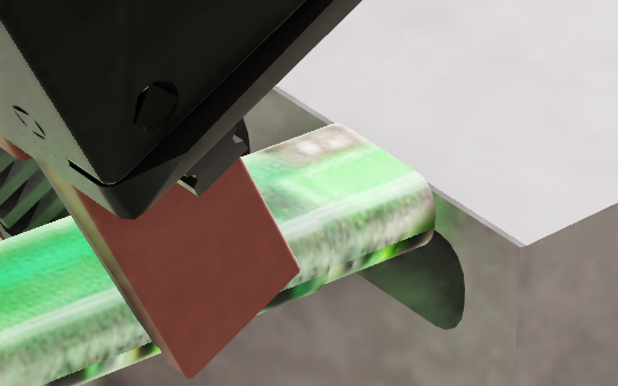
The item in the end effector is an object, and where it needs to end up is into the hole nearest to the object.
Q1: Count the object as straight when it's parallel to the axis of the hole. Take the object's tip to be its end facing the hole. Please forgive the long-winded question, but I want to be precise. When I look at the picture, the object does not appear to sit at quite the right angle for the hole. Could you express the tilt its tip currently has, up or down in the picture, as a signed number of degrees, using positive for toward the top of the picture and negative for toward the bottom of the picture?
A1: -3°

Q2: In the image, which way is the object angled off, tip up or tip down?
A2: Tip down

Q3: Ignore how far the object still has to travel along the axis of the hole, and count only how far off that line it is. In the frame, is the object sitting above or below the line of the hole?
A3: Above

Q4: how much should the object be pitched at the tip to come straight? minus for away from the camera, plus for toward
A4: +2°

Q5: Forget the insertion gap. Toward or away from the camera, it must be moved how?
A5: Away from the camera
